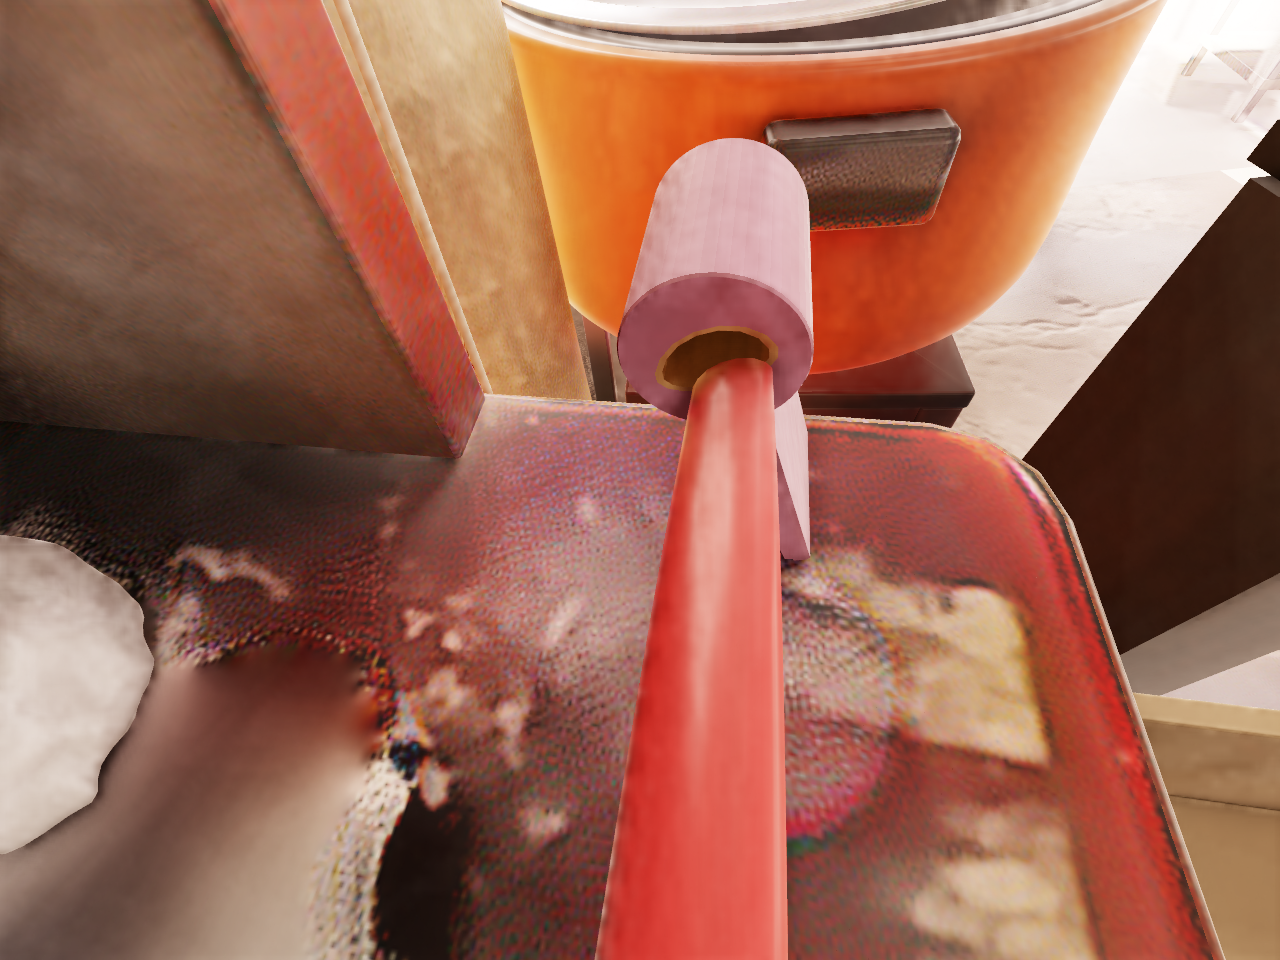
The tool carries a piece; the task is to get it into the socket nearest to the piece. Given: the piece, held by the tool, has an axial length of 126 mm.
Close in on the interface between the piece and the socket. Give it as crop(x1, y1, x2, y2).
crop(480, 210, 900, 630)
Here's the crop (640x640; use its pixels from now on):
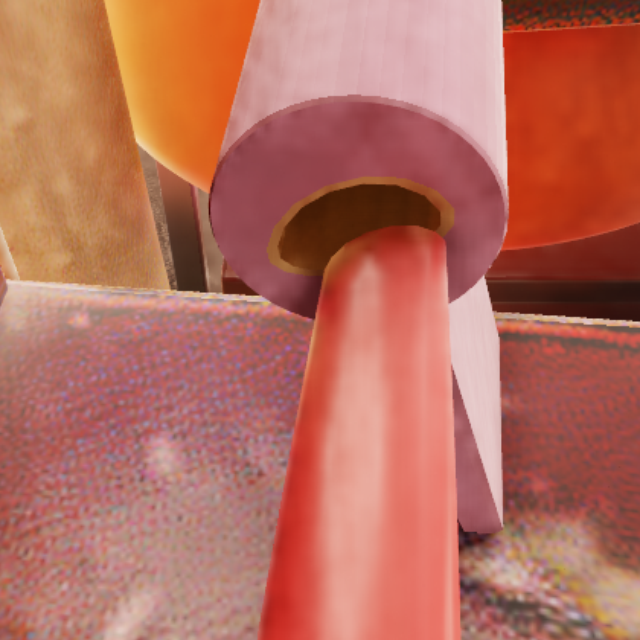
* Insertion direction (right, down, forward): [0.15, -0.81, 0.57]
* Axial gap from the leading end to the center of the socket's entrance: 1.9 mm
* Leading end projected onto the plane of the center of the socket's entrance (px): [383, 238]
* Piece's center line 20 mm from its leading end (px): [371, 369]
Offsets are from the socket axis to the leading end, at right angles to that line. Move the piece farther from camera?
No
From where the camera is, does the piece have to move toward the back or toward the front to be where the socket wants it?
front
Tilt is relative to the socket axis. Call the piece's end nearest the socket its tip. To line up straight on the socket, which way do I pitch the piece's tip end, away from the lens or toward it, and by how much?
Toward the lens, 9°
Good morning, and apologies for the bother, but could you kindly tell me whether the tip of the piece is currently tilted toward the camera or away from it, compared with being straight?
Away
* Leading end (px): [382, 250]
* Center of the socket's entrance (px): [353, 229]
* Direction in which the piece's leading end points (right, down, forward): [0.16, -0.71, 0.69]
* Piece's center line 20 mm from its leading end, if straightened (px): [369, 390]
